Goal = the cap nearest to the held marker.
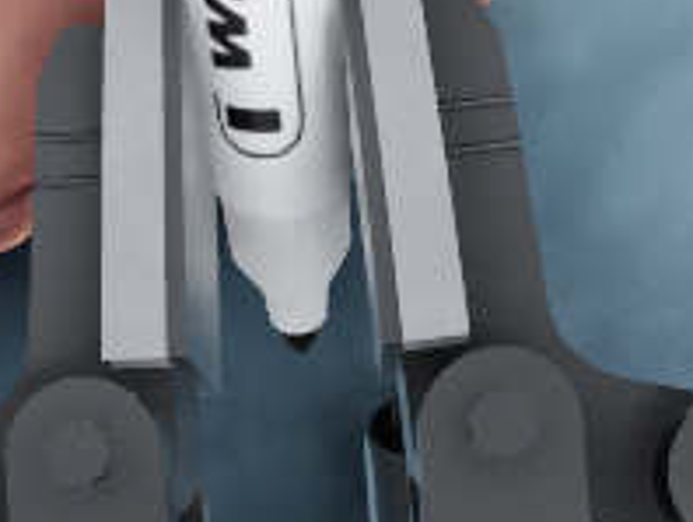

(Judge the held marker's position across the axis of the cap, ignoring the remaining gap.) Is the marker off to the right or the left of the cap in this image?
The left
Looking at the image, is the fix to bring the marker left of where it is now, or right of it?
The fix is to bring it right.
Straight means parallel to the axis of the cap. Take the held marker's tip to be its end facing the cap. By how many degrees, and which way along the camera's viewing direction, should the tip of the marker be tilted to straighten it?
14° toward the camera
